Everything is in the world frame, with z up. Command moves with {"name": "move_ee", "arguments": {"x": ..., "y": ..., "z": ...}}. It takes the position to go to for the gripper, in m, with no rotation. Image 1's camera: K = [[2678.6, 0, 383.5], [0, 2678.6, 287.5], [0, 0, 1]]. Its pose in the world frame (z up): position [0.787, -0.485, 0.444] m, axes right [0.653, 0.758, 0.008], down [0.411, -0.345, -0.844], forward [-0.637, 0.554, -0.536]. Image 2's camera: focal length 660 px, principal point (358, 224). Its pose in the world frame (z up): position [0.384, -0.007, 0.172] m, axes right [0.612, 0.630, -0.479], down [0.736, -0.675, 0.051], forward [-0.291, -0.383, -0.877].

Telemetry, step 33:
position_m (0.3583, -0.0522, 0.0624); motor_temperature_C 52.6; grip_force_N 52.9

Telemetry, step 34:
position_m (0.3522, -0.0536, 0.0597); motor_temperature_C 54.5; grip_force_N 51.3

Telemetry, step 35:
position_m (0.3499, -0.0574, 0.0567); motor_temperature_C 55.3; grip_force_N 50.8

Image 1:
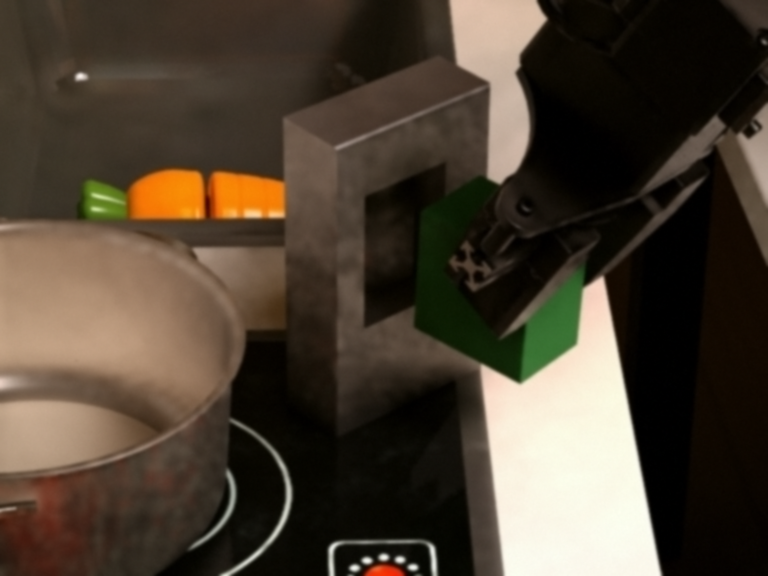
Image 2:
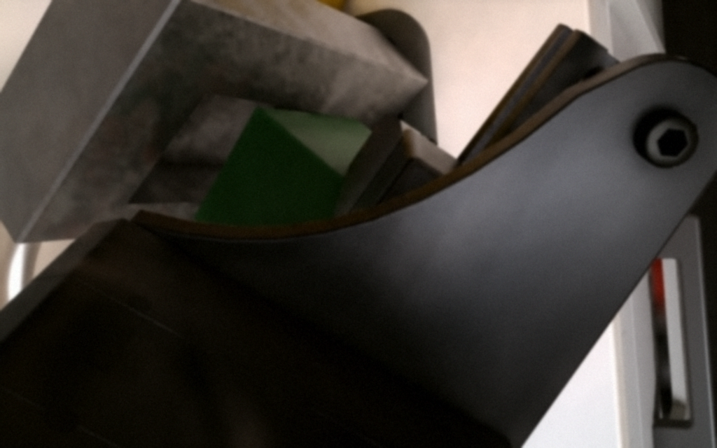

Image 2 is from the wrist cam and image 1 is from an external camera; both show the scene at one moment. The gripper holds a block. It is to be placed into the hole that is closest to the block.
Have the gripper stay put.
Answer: {"name": "move_ee", "arguments": {"x": 0.3499, "y": -0.0574, "z": 0.0567}}
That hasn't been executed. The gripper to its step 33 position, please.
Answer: {"name": "move_ee", "arguments": {"x": 0.3583, "y": -0.0522, "z": 0.0624}}
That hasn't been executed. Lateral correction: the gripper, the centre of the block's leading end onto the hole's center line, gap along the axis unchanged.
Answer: {"name": "move_ee", "arguments": {"x": 0.3499, "y": -0.0644, "z": 0.0569}}
